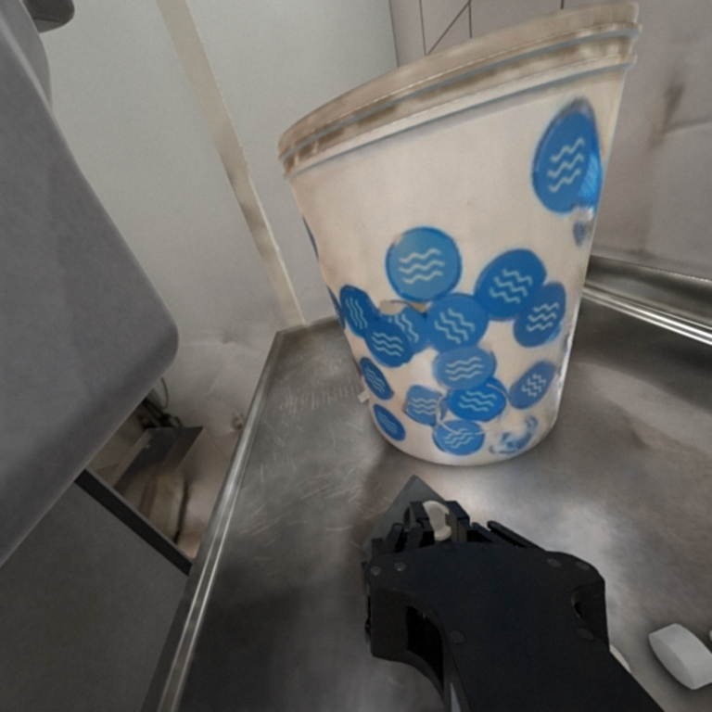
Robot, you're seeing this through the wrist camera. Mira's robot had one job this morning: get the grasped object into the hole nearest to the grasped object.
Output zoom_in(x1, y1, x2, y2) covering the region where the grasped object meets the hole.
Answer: zoom_in(370, 450, 470, 550)
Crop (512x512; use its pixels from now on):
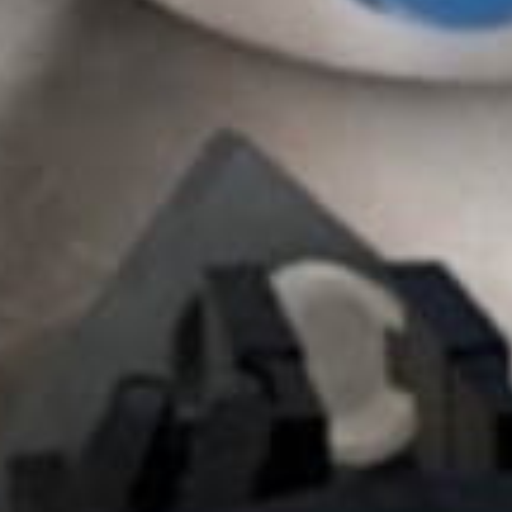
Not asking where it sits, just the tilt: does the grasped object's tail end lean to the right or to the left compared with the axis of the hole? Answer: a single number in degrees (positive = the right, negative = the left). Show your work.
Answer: Leading end at (318, 346)
10 mm back along its center line: (338, 361)
If it were straight, that would be at (340, 363)
The difference has a component of 1.6 px to the left
At about 8.58 px/mm, that's 1.6 / 8.58 = 0.2 mm
Its tail end leans asin(0.2 / 10) = 1° that way, so its leading end points to the right
Final answer: -1
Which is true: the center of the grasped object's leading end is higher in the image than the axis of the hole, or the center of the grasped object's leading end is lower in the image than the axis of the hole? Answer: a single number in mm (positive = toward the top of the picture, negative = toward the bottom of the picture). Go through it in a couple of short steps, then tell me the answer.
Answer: Leading end at (318, 346), hole at (243, 360)
Gap along the axis ≈ 14.2 mm
Pushed straight in, it lands at (290, 323)
Its miss has a component of 36.4 px toward the top of the picture
Scale that way ≈ 8.6 px/mm
Offset = 36.4 / 8.6 = 4.2 mm
Final answer: 4.2
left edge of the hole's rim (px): (169, 360)
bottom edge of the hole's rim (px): (249, 445)
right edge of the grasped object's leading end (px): (394, 346)
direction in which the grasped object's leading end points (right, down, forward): [0.01, 0.35, 0.94]
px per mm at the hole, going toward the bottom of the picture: 8.7
